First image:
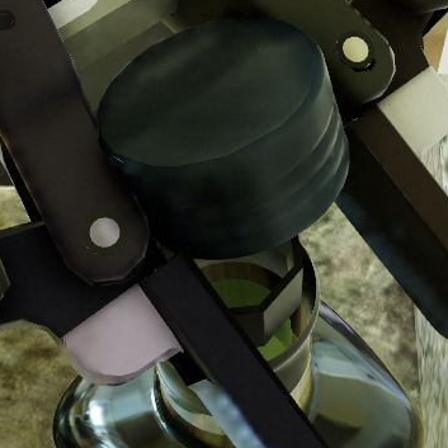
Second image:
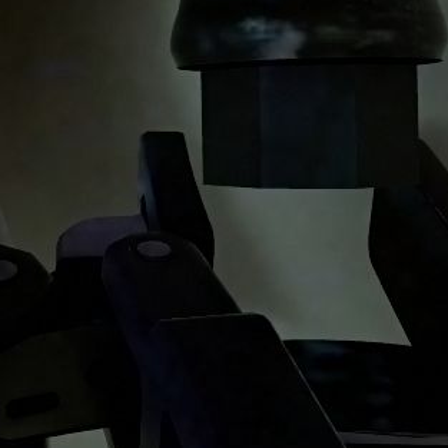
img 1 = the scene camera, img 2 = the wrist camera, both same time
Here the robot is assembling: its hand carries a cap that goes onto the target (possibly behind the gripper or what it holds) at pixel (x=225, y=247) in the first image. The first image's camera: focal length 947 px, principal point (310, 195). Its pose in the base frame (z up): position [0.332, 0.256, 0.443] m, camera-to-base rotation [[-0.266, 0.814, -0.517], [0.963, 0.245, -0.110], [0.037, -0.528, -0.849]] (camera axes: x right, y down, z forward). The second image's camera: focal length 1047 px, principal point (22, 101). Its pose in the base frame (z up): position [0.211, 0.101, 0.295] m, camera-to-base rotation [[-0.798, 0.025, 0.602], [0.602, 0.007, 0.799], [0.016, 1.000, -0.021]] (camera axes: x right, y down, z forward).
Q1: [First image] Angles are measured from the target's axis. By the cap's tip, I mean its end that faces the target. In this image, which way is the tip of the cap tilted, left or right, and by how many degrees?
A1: Right, 14 degrees
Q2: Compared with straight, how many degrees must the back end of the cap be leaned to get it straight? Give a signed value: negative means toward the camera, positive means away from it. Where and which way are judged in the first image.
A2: -15°
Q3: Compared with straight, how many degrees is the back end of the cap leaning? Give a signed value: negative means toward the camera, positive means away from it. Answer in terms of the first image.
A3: +15°
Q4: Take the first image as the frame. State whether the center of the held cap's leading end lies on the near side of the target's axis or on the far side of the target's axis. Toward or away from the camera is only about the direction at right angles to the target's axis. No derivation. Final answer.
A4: Near side
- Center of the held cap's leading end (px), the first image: (242, 176)
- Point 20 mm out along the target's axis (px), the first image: (219, 183)
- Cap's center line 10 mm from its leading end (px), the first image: (222, 126)
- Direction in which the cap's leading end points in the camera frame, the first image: [0.24, 0.69, 0.68]
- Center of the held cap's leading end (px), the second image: (326, 360)
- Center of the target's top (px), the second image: (308, 182)
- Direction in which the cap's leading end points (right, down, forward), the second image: [0.06, -0.93, 0.36]
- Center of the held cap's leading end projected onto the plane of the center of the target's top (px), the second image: (322, 180)
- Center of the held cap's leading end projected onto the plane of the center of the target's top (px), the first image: (246, 250)
